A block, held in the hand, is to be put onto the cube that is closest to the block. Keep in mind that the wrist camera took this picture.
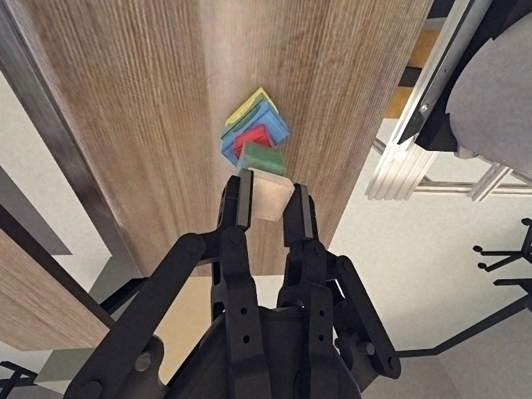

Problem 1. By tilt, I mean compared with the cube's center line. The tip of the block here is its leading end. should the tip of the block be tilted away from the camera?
no
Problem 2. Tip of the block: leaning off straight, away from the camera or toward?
Away
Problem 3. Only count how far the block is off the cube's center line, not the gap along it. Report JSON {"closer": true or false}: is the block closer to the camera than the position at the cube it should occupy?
{"closer": false}
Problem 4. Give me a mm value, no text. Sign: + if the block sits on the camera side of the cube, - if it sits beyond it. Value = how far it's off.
-6
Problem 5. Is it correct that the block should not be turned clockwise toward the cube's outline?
Yes
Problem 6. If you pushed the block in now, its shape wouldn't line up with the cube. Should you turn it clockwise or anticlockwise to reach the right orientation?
Turn it anticlockwise.
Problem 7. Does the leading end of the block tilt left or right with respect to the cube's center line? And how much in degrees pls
left, 7°
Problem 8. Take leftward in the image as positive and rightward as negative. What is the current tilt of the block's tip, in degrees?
7°
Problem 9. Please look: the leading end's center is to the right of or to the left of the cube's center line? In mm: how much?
right, 1 mm
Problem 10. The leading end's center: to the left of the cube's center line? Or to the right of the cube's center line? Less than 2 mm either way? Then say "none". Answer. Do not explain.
none
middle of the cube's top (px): (259, 179)
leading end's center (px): (262, 190)
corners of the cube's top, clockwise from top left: (244, 155), (287, 167), (272, 200), (233, 191)
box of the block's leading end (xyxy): [234, 166, 289, 210]
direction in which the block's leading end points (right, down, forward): [-0.19, -0.54, 0.82]
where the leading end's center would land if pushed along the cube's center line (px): (261, 186)
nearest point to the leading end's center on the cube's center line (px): (260, 183)
